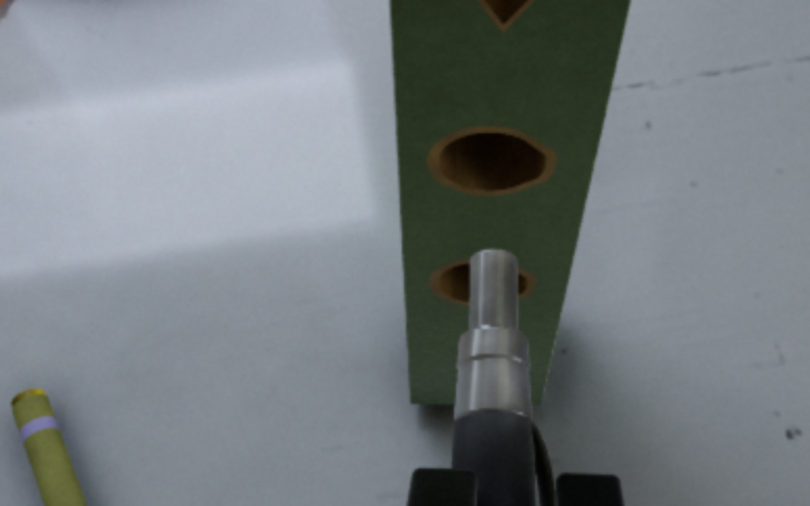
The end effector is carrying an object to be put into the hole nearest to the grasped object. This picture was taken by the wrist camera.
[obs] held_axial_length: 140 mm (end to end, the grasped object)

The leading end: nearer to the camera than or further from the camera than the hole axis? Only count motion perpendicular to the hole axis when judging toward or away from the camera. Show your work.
Leading end at [493, 257], hole at [492, 163]
Gap along the axis ≈ 21.9 mm
Pushed straight in, it lands at [493, 120]
Its miss has a component of 42.4 px nearer to the camera
Scale that way ≈ 3.92 px/mm
Offset = 42.4 / 3.92 = 10.8 mm
=> Nearer
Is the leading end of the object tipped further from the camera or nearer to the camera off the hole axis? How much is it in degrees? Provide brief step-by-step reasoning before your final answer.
Leading end at [493, 257]
20 mm back along its center line: [493, 406]
If it were straight, that would be at [494, 403]
The difference has a component of 3.4 px further from the camera
At about 3.0 px/mm, that's 3.4 / 3.0 = 1.1 mm
Its tail end leans asin(1.1 / 20) = 3° that way, so its leading end points nearer to the camera
=> Nearer, 3°
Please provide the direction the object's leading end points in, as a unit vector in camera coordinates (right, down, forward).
[-0.01, -0.89, 0.46]
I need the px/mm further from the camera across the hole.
3.7
